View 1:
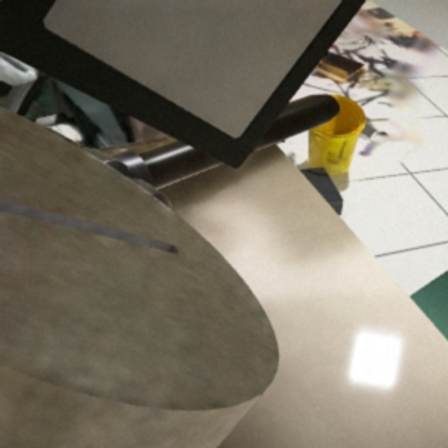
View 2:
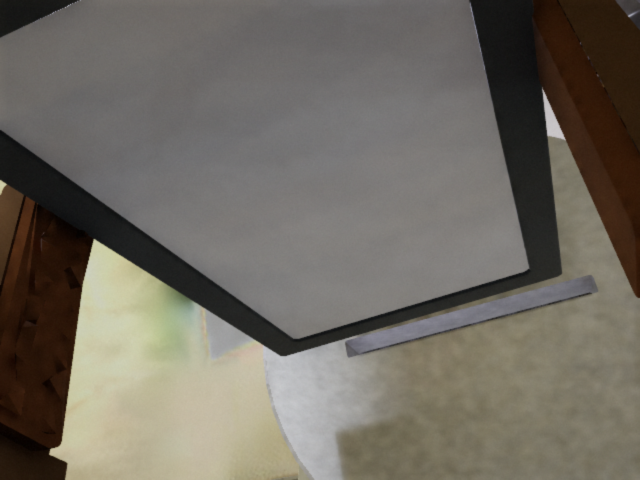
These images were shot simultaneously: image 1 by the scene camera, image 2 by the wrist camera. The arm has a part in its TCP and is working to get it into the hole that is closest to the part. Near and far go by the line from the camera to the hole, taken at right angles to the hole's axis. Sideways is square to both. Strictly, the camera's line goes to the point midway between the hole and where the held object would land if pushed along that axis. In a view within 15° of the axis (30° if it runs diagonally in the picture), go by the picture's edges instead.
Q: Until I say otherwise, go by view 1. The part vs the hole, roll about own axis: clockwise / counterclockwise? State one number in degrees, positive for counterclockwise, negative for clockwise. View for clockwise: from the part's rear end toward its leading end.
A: 1
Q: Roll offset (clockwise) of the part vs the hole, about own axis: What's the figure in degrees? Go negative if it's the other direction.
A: -1
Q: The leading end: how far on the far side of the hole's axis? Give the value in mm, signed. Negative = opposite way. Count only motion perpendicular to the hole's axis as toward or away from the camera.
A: -10.9
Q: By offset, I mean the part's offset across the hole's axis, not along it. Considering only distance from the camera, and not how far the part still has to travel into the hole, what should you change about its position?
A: Move it farther from the camera
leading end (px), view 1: (138, 119)
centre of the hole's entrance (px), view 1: (76, 224)
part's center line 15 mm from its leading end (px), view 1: (179, 61)
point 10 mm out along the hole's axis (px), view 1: (100, 191)
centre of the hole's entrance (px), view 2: (465, 317)
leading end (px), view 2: (413, 312)
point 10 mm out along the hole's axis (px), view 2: (459, 305)
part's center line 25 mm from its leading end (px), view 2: (384, 274)
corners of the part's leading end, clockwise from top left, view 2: (280, 346), (558, 263), (563, 275), (281, 357)
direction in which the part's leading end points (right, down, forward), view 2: [0.35, 0.40, 0.85]
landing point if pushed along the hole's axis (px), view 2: (439, 349)
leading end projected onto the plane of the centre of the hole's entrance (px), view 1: (56, 234)
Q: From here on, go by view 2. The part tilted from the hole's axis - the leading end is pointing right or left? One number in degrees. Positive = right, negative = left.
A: 0
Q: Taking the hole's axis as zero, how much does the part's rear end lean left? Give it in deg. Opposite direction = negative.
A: 0
